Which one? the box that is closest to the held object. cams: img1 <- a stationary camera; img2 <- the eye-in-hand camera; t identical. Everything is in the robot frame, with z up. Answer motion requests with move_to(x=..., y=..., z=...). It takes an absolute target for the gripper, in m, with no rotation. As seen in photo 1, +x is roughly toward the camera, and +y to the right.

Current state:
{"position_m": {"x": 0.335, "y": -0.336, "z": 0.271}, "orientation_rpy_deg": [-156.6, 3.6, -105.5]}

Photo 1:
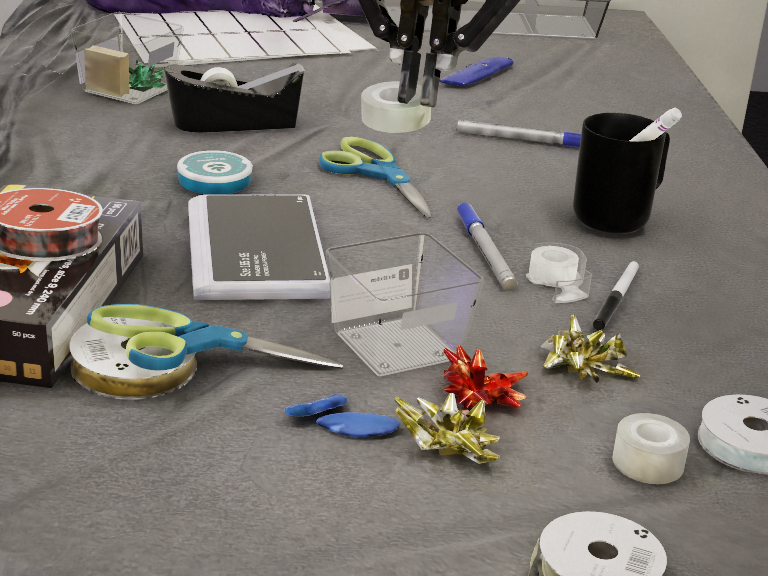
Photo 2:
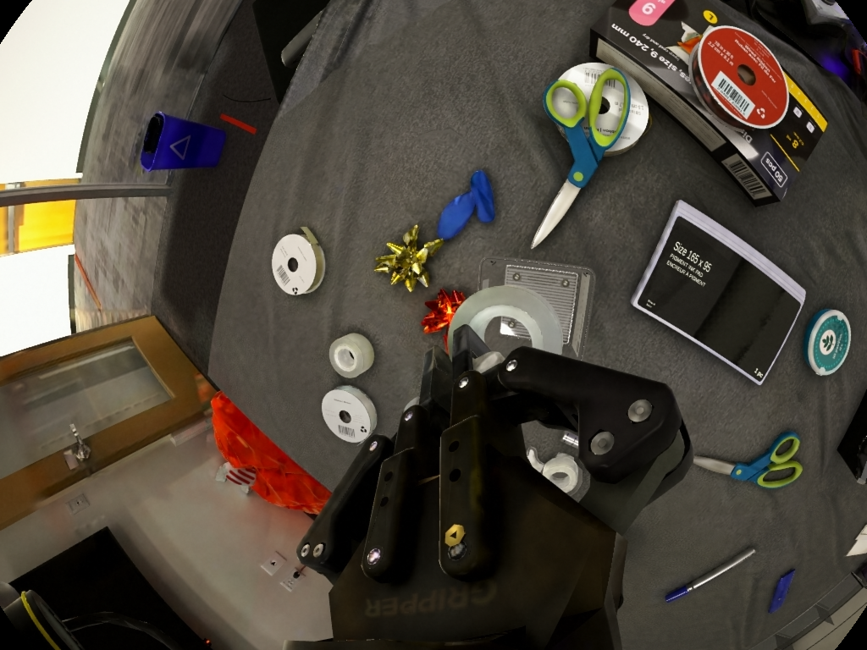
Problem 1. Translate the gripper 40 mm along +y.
move_to(x=0.335, y=-0.296, z=0.271)
